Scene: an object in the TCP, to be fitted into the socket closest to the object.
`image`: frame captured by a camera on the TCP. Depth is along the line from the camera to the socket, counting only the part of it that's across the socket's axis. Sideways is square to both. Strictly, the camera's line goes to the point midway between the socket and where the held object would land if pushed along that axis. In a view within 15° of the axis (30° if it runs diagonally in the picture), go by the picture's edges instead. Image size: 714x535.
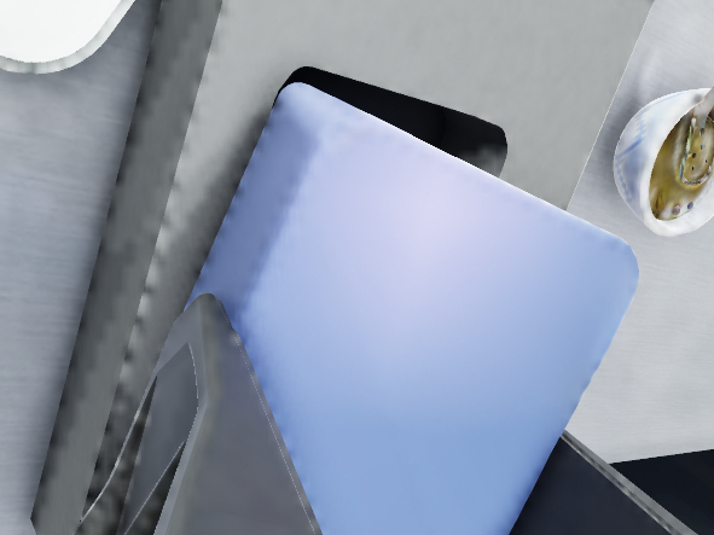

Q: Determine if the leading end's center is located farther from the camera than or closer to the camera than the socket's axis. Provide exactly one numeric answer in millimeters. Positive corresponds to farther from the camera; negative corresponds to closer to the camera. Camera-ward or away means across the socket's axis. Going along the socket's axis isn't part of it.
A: -7

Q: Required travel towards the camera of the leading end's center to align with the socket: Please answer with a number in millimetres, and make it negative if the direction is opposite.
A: -7

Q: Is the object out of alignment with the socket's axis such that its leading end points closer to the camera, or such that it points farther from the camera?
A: farther

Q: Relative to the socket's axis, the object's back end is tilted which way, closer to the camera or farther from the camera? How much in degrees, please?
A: 15.6 degrees closer

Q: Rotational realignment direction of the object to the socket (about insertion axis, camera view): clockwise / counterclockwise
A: counterclockwise

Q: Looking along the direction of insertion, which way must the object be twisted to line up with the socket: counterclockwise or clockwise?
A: counterclockwise

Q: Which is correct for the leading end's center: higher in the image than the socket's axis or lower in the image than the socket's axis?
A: lower

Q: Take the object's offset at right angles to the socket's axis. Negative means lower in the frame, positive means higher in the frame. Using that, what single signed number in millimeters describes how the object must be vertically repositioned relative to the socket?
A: +9 mm

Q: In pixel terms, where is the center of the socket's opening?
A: [353, 276]

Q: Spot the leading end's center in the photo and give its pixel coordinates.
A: [336, 321]

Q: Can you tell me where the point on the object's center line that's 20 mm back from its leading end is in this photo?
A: [375, 362]

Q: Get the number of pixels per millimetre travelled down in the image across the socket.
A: 4.9

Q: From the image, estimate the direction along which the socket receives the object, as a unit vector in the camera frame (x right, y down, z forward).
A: [-0.54, -0.41, 0.74]

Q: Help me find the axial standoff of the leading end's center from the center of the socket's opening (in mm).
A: 12

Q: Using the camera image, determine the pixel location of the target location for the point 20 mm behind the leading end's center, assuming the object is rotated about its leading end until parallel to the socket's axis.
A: [398, 374]

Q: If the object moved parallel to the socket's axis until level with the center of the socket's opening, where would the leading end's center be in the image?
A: [305, 296]

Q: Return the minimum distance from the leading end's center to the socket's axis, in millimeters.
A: 11
